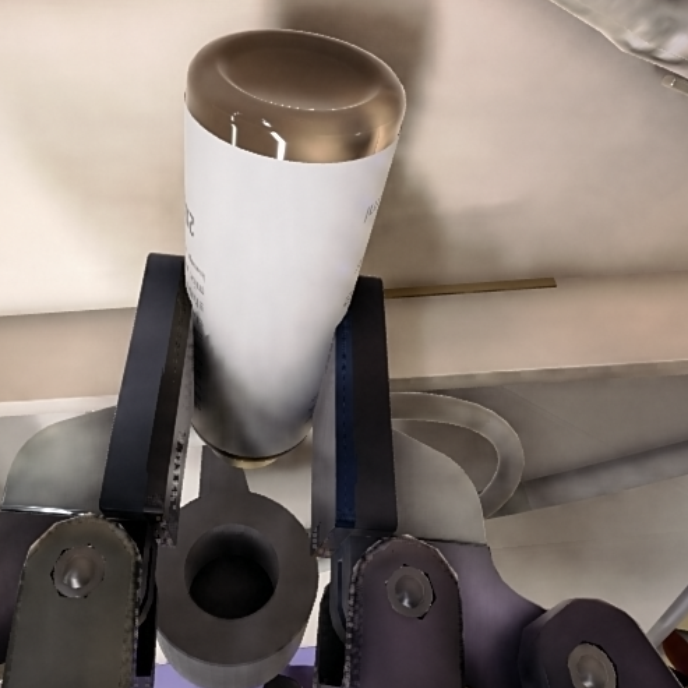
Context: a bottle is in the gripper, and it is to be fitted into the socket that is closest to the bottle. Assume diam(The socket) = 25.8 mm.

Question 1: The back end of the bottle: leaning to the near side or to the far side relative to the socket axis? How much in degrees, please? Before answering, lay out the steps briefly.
Leading end at (247, 432)
50 mm back along its center line: (277, 224)
If it were straight, that would be at (257, 220)
The difference has a component of 2.7 px to the near side
At about 4.59 px/mm, that's 2.7 / 4.59 = 0.6 mm
Its back end leans asin(0.6 / 50) = 1° that way, so its leading end points to the far side
Final answer: 1° to the near side
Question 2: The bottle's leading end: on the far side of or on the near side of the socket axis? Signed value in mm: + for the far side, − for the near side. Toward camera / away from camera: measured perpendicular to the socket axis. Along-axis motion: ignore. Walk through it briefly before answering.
Leading end at (247, 432), socket at (231, 568)
Gap along the axis ≈ 61.7 mm
Pushed straight in, it lands at (242, 556)
Its miss has a component of 12.8 px to the far side
Scale that way ≈ 3.62 px/mm
Offset = 12.8 / 3.62 = 3.5 mm
Final answer: +3.5
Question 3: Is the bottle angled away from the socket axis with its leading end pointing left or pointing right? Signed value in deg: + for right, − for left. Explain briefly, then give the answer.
Leading end at (247, 432)
50 mm back along its center line: (277, 224)
If it were straight, that would be at (257, 220)
The difference has a component of 19.8 px right
At about 7.63 px/mm, that's 19.8 / 7.63 = 2.6 mm
Its back end leans asin(2.6 / 50) = 3° that way, so its leading end points left
Final answer: -3
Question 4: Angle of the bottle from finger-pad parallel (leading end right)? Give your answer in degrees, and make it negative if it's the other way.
-1
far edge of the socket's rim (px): (233, 523)
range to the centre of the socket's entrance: 16.8 cm
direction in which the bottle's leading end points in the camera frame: [-0.11, 0.65, 0.75]
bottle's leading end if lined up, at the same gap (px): (233, 447)
